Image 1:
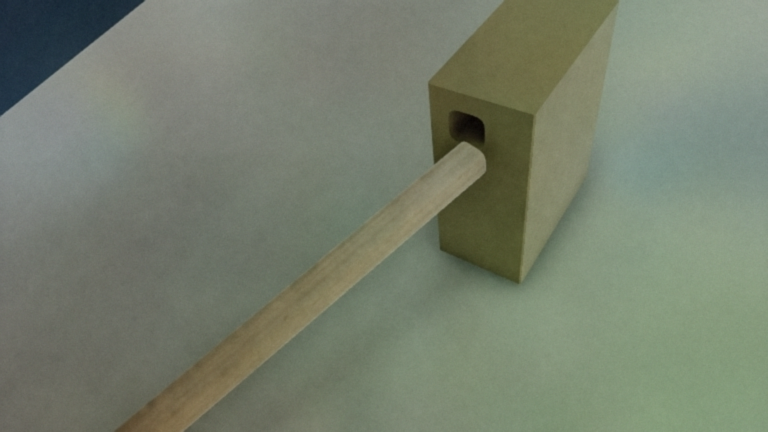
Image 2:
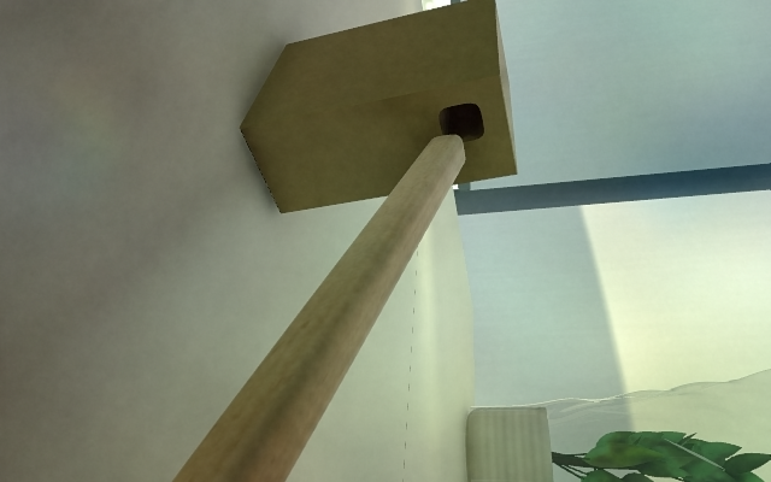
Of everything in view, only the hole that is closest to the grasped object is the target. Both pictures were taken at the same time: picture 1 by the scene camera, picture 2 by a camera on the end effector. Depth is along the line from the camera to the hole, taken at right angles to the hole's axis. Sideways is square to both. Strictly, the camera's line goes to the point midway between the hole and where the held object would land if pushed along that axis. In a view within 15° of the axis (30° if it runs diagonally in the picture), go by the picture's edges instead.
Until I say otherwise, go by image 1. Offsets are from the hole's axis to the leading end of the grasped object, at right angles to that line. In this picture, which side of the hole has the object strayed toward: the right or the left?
It has strayed toward the right.
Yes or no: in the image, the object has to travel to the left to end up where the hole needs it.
Yes
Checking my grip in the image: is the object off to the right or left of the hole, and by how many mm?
Right, 5.5 mm
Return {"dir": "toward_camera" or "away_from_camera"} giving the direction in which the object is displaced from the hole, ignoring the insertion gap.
{"dir": "away_from_camera"}
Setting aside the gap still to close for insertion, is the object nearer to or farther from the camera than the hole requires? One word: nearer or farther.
farther
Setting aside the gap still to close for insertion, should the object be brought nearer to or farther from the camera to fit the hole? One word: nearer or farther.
nearer
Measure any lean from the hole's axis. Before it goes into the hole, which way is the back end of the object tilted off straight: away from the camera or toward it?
The back end is tilted 13° away from the camera.
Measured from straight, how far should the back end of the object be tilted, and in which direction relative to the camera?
13°, toward the camera
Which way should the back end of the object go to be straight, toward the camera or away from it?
Toward the camera, by 13°.
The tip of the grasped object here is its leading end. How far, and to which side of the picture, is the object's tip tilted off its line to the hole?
11° to the right
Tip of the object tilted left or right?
Right
